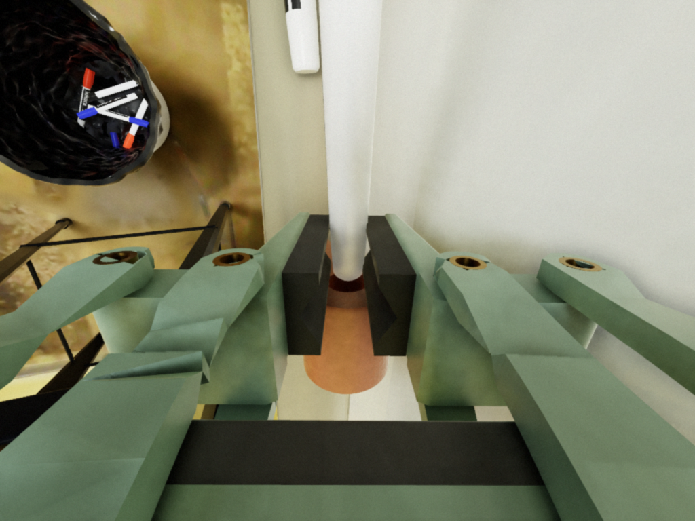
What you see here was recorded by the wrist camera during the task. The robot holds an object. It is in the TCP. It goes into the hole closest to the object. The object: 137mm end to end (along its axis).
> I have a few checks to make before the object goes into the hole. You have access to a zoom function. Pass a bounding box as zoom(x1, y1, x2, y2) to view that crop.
zoom(260, 170, 420, 330)
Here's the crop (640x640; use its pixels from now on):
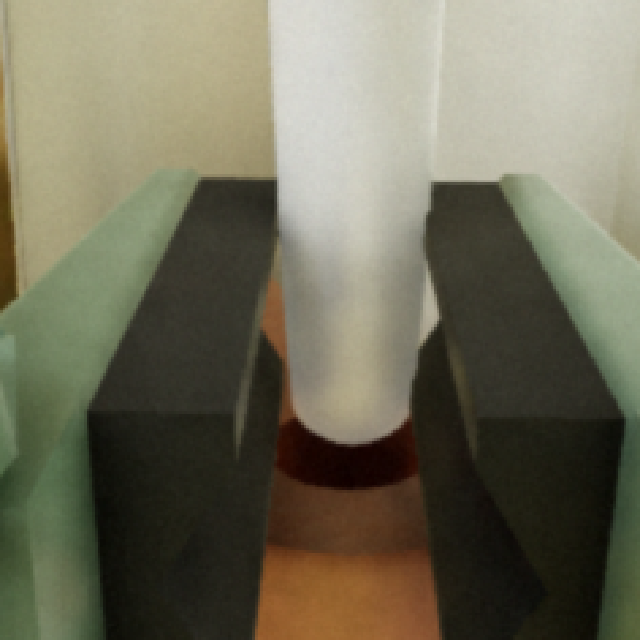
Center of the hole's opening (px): (350, 446)
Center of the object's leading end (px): (352, 407)
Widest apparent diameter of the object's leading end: 119 px
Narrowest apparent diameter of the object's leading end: 87 px
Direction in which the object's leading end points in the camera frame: [0.00, 0.71, 0.70]
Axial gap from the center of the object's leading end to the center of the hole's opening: 4.5 mm
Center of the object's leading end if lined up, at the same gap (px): (351, 406)
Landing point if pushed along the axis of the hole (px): (352, 447)

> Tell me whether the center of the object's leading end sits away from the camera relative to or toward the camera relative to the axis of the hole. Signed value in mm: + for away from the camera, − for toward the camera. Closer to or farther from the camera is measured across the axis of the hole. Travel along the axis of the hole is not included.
-0.2

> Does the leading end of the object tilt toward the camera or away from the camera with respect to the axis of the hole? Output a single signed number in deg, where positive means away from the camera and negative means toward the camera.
20

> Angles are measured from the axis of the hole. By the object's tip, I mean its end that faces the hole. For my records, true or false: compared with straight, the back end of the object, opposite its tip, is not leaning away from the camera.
True
